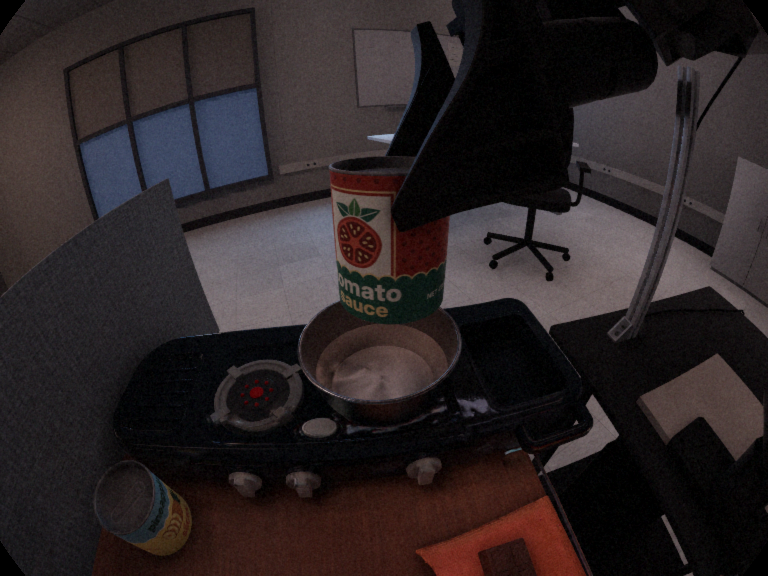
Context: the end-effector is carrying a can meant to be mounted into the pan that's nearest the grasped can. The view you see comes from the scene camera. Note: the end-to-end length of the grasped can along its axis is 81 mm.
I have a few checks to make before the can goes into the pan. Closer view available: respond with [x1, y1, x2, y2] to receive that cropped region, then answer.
[180, 60, 540, 420]
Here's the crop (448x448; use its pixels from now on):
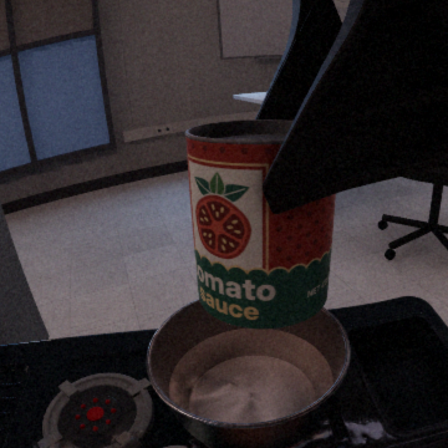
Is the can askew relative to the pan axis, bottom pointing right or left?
left
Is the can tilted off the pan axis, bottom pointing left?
yes
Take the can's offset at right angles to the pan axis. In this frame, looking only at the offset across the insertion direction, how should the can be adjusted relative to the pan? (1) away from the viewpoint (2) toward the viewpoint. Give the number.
1
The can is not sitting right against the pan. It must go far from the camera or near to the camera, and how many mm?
Far from the camera, by 5 mm.
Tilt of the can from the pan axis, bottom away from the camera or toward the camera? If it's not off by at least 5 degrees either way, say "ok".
ok
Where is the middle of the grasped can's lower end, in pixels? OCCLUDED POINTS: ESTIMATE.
(262, 291)
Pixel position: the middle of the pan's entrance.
(246, 344)
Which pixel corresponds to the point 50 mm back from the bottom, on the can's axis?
(262, 196)
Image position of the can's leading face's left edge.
(198, 293)
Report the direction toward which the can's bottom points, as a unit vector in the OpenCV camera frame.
[0.01, 0.86, 0.51]
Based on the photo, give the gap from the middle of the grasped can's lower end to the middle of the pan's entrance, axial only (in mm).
40 mm
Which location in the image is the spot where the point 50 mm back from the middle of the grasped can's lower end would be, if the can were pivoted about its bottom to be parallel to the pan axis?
(258, 198)
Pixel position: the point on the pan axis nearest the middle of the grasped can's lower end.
(241, 287)
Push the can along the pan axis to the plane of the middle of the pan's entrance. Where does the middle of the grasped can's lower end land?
(265, 349)
